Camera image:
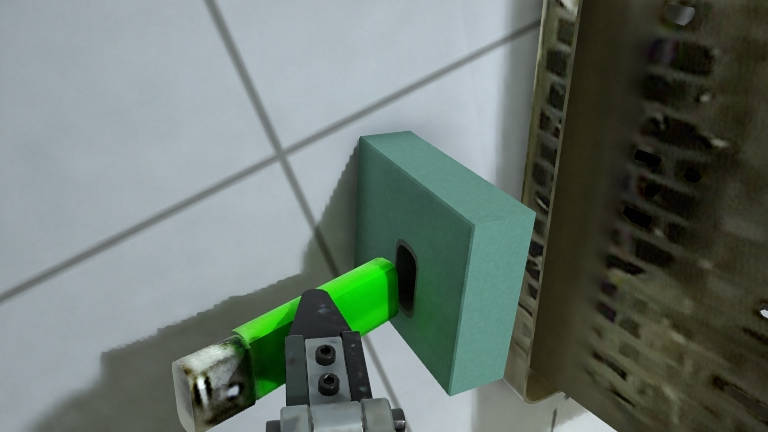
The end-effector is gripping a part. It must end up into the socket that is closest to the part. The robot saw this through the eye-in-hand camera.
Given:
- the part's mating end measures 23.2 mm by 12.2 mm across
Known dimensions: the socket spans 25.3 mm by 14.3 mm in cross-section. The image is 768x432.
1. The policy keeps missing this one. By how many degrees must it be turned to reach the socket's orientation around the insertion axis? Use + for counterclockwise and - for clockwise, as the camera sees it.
-6°

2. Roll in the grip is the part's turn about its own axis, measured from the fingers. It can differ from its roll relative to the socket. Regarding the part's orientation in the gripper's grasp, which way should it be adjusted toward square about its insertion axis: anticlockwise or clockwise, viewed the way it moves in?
Clockwise

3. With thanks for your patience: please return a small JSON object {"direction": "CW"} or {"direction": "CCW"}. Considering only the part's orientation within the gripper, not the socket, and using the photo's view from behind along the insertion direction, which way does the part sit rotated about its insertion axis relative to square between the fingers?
{"direction": "CCW"}

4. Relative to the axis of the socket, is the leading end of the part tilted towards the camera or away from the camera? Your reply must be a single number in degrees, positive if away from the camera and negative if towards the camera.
+13

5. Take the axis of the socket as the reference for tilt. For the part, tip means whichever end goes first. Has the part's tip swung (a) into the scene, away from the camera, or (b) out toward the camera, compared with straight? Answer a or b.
a

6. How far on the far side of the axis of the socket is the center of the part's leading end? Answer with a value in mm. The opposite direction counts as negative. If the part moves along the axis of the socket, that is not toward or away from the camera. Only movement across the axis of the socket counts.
+5

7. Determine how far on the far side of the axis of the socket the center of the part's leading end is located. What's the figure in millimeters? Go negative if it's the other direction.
+5

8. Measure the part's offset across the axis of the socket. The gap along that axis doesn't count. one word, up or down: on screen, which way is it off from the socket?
down

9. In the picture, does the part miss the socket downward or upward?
It misses downward in the picture.
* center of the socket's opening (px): (404, 278)
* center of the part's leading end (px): (386, 286)
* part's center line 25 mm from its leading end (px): (334, 314)
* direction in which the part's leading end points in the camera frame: [0.72, -0.30, 0.62]
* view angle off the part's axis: 54 degrees
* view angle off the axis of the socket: 64 degrees
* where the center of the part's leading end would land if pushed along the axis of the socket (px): (400, 283)
